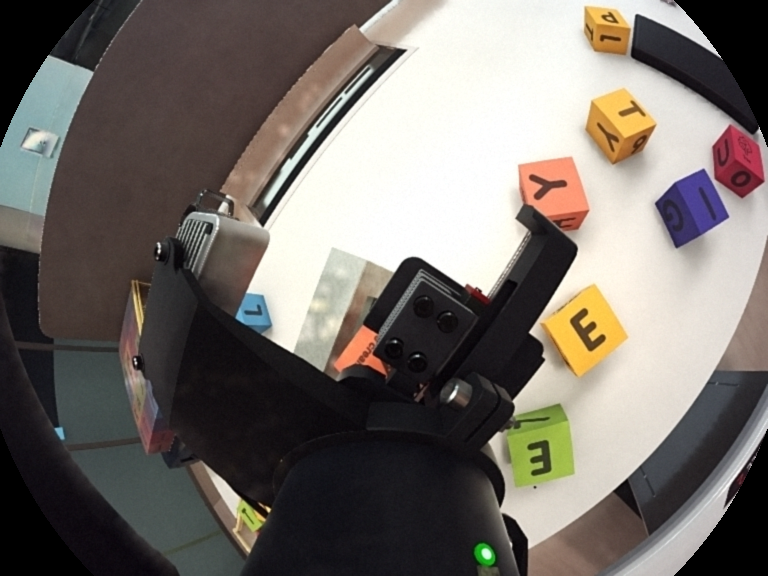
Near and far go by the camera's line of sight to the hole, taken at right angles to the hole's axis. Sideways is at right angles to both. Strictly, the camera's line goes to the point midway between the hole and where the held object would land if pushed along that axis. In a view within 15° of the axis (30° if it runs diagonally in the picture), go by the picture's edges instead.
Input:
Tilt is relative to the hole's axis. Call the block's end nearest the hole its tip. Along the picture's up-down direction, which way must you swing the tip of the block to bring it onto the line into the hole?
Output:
Downward
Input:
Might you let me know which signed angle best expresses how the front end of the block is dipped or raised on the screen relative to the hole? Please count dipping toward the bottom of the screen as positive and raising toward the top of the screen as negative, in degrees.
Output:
-14.1°
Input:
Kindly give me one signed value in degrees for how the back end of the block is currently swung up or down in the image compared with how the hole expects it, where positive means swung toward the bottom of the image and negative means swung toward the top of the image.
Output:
+14.1°
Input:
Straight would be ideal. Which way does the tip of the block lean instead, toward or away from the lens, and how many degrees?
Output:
Away from the lens, 1.9°
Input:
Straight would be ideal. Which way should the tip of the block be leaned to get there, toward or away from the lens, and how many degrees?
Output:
Toward the lens, 1.9°
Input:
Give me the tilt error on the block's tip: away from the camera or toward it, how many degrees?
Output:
Away from the camera, 1.9°
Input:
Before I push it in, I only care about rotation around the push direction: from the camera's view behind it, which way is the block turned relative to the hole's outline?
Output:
Clockwise
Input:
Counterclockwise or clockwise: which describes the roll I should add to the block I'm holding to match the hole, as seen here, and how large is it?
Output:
Counterclockwise, 4.6°.
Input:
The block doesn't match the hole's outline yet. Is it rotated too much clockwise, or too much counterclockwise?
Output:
It's rotated too much clockwise.
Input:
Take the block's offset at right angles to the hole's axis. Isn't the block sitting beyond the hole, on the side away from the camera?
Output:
No
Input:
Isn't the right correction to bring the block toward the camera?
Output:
No
